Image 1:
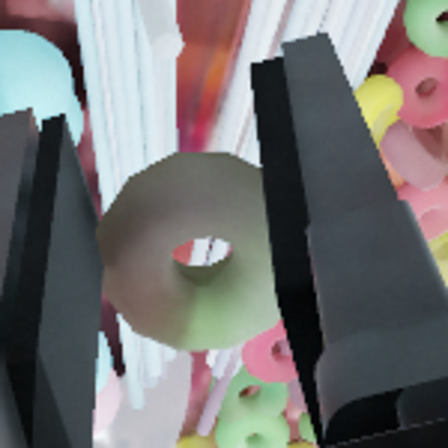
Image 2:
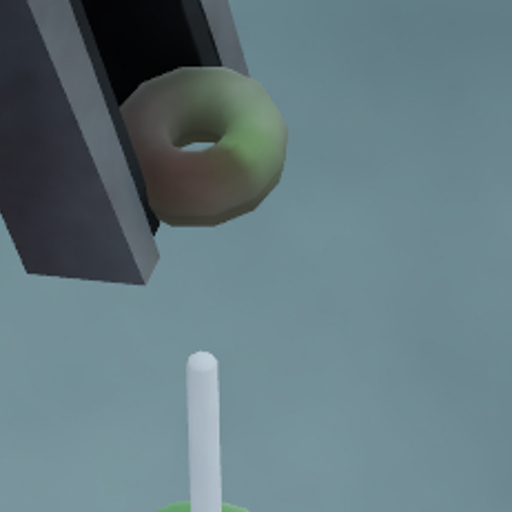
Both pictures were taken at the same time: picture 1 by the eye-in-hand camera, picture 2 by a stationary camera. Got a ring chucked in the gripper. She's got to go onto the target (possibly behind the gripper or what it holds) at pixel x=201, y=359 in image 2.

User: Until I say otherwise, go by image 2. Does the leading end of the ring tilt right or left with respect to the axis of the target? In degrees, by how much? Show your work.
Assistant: Leading end at x=201, y=172
10 mm back along its center line: x=192, y=103
If it were straight, that would be at x=200, y=97
The difference has a component of 8.7 px left
At about 10.04 px/mm, that's 8.7 / 10.04 = 0.9 mm
Its rear end leans asin(0.9 / 10) = 5° that way, so its leading end points right
Answer: 5° right

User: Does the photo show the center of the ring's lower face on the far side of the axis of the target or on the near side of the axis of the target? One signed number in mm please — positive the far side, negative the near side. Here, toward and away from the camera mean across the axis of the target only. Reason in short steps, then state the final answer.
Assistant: Image 2: leading end at x=201, y=172, target at x=201, y=359
Image 1: leading end at x=199, y=227, target at x=168, y=47
Let g be the gap along the axis, d the offset away from image 2's camera, and s the offset to the right in image 2
s ≈ 0.3 mm
In image 2 it looks 18.8 mm out along the axis: 0.72 g + 0.69 d = 18.8
In image 1 it looks -2.3 mm across the axis (right is positive): 0.93 d + 0.36 s = -2.3
Solving: g = 28.6 mm, d = -2.6 mm
Answer: -2.6

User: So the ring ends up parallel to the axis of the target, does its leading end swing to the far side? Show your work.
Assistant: If it were straight, the ring would be seen about 48° from end-on
It's seen about 44° from end-on
Its rear end leans 48 - 44 = 4° to the near side, so its leading end points to the far side
Answer: no
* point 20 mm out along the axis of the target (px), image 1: x=203, y=156
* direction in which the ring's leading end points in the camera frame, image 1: [-0.10, -0.55, 0.83]
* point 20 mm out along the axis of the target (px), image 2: x=199, y=218
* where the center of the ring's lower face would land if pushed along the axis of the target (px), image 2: x=205, y=376
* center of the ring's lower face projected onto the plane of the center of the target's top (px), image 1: x=149, y=64

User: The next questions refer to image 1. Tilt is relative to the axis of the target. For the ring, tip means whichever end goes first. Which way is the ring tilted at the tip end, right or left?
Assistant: Right

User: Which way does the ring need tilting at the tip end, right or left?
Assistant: Left
